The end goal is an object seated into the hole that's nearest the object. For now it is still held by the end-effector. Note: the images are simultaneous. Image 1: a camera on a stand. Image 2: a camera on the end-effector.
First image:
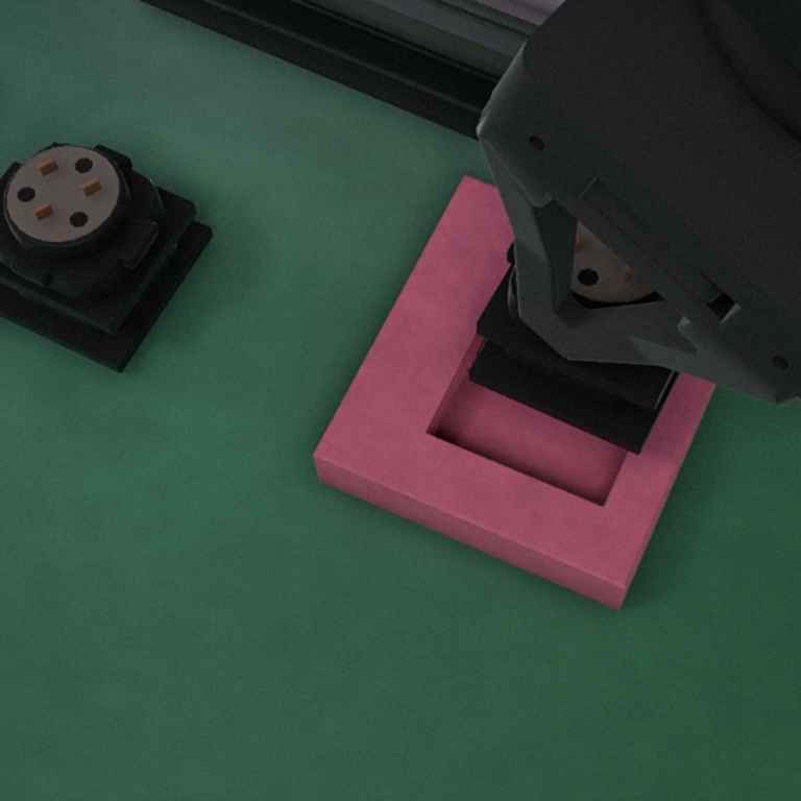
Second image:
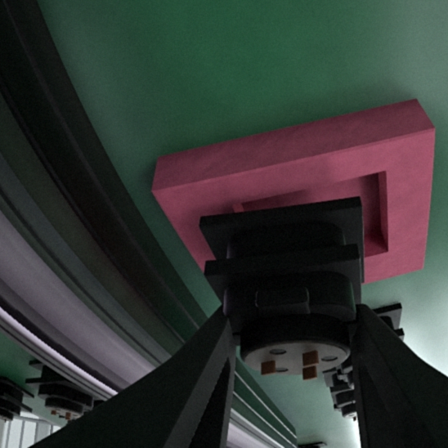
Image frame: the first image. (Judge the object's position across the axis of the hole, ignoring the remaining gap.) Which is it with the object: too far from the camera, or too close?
Too far from the camera, 7.8 mm.
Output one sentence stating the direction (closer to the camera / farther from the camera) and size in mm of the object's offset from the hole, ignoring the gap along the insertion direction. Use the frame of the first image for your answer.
The object is 7.8 mm farther from the camera.
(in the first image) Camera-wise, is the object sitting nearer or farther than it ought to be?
farther
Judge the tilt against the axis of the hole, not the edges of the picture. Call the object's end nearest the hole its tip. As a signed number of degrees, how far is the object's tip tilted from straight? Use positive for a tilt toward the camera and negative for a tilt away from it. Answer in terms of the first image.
+4.3°
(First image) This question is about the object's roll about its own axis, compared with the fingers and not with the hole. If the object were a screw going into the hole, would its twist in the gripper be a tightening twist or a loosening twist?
It would be a loosening twist of 9.4 degrees.
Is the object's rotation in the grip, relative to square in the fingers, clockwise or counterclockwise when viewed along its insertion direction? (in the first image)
Counterclockwise
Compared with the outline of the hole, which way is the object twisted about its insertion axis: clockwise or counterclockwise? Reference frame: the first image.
It's twisted clockwise.
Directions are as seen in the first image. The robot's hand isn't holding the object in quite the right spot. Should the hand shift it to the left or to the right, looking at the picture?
It should shift it to the left.
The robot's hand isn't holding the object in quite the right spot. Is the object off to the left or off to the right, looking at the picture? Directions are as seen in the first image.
It's off to the right.
